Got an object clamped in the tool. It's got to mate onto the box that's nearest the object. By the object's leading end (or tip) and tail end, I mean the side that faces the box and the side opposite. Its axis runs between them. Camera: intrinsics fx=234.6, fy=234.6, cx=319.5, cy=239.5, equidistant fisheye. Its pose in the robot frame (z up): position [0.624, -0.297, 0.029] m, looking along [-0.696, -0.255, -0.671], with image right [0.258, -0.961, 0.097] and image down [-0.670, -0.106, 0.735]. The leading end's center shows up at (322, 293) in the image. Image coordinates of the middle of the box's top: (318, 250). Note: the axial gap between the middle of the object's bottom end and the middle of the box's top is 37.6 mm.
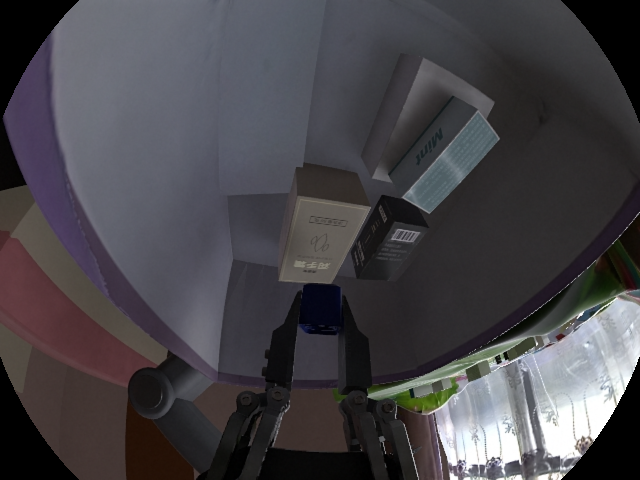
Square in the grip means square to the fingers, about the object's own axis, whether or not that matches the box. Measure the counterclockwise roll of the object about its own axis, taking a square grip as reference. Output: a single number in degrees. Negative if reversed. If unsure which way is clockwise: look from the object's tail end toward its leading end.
7.3
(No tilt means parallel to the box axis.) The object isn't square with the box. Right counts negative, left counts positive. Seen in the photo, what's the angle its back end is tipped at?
10.6°
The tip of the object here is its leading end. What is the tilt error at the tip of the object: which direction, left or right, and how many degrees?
Right, 10.6°
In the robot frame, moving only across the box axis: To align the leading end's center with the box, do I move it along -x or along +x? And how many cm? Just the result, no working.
0.03 cm +x
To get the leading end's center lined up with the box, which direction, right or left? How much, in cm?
0.02 cm right
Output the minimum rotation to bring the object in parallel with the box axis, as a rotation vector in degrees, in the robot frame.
[6, 15, 0]
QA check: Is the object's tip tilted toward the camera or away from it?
The tip is tilted 12.5° toward the camera.
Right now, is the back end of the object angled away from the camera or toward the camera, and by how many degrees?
Away from the camera, 12.5 degrees
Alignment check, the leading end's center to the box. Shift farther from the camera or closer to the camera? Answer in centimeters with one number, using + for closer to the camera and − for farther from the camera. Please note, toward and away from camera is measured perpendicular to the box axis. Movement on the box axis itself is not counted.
0.02
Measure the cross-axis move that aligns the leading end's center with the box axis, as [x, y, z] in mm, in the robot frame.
[0.3, -0.1, 0.0]
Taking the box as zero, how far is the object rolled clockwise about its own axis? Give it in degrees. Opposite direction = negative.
-17.2
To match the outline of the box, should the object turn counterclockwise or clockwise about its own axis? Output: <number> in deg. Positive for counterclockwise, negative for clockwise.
-17.2
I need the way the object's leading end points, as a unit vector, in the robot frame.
[0.26, -0.10, -0.96]
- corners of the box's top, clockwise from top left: (298, 195), (372, 207), (330, 284), (277, 281)
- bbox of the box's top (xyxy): [277, 195, 372, 284]
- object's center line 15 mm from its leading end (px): (321, 315)
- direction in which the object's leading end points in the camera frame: [0.07, -0.87, 0.49]
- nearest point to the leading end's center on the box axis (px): (323, 293)
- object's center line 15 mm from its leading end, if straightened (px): (325, 314)
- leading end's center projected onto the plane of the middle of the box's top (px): (317, 250)
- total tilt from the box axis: 16.3°
